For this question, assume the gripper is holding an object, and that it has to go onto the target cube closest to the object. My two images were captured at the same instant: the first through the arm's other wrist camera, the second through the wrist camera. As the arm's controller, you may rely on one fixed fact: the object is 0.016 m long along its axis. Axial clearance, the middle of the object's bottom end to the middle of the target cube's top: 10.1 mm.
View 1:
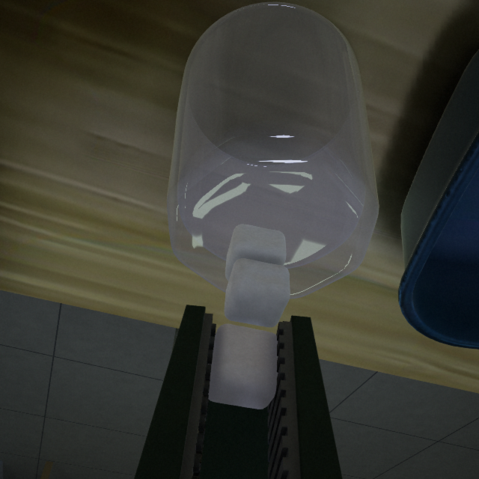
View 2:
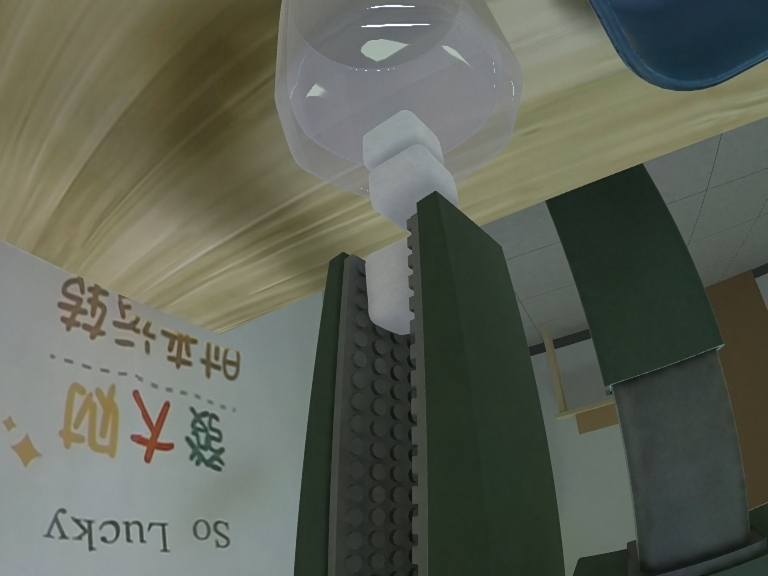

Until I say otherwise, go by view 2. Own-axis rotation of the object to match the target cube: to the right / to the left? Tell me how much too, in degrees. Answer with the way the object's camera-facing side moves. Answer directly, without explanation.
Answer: Left, 1 deg

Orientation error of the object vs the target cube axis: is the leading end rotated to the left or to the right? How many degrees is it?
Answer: Right, 1 deg

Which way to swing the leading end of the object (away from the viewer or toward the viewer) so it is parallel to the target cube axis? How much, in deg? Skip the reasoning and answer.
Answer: 0 deg
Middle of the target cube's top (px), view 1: (256, 311)
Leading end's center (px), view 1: (245, 337)
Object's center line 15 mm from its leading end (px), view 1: (241, 392)
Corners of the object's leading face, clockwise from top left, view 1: (220, 318), (281, 330), (267, 355), (210, 344)
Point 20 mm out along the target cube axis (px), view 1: (254, 378)
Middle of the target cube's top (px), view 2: (417, 211)
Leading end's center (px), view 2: (407, 250)
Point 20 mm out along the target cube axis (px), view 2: (431, 289)
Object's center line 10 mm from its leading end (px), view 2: (413, 293)
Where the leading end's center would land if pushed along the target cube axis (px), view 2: (402, 213)
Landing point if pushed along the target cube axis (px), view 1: (246, 306)
